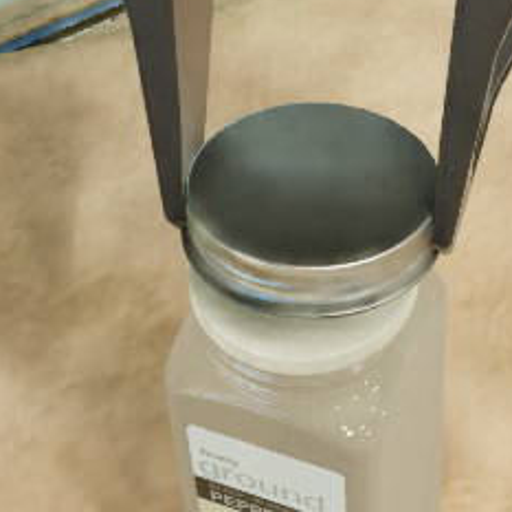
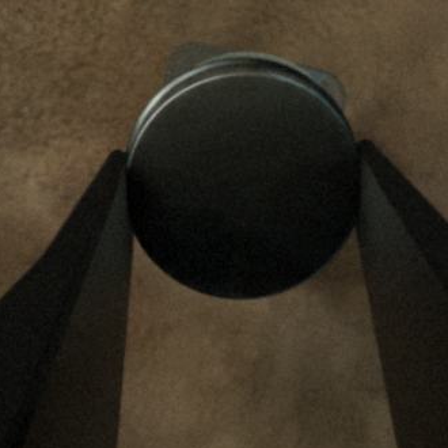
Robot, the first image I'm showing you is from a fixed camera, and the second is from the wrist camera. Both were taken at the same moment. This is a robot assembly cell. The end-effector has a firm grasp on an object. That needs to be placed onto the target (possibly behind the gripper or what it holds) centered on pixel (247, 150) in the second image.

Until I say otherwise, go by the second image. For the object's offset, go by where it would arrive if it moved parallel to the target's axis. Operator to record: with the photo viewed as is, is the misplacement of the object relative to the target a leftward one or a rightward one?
Leftward
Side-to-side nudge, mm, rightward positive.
1.1 mm
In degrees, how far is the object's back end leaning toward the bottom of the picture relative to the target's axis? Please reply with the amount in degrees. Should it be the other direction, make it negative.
12
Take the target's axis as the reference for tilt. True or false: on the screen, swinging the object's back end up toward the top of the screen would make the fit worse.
False
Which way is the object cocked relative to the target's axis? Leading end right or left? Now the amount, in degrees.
0°
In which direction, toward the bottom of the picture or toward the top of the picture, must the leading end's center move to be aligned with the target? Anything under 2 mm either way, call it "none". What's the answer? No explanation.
Up
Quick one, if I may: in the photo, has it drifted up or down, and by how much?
Down, 3.9 mm
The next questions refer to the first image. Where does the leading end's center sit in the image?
(313, 227)
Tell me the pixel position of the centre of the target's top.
(304, 262)
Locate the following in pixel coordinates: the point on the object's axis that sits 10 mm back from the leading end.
(314, 182)
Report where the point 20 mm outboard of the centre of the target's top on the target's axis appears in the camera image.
(299, 189)
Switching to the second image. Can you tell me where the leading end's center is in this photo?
(242, 173)
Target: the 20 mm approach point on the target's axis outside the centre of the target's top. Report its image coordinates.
(252, 157)
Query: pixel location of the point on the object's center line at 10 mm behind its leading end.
(245, 189)
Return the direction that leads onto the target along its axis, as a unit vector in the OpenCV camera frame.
[-0.08, -0.01, 1.00]
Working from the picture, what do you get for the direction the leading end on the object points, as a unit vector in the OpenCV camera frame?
[-0.08, -0.21, 0.97]
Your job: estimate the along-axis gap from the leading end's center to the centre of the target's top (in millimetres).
4.7
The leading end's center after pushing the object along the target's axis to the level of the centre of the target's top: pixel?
(241, 171)
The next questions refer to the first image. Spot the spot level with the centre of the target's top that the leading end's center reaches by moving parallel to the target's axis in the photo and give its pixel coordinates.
(314, 244)
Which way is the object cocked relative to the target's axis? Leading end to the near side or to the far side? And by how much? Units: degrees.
11° to the near side
